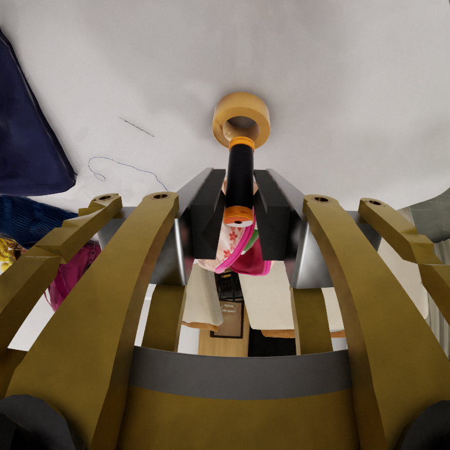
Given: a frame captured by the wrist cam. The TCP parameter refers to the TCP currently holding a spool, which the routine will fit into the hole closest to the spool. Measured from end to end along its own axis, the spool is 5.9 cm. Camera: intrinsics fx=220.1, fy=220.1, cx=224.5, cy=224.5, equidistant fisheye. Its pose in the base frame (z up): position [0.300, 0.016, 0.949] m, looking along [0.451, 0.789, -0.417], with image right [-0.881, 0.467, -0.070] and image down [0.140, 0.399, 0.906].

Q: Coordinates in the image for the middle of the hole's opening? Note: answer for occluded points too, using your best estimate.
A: (241,131)
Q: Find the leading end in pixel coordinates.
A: (241,144)
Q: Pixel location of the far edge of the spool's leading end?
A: (241,152)
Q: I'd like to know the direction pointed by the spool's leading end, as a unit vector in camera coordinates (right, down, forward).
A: [0.07, -0.94, 0.34]
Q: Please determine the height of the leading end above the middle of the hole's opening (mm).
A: 14.1 mm
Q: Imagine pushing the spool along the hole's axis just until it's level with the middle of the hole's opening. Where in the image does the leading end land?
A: (242,131)
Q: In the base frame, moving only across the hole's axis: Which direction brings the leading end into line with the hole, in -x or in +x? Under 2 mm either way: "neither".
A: neither
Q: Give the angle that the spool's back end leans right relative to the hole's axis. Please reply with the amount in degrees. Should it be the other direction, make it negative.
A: 0
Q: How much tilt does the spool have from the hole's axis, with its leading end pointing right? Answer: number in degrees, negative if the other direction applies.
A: 0
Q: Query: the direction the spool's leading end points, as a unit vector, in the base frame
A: [-0.04, -0.07, -1.00]
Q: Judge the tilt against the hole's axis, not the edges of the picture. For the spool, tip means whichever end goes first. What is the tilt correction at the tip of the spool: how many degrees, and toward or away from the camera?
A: 5° away from the camera
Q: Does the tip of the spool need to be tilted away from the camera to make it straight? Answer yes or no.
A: yes
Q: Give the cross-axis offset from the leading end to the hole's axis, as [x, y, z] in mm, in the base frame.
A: [0.4, -0.7, 0.0]
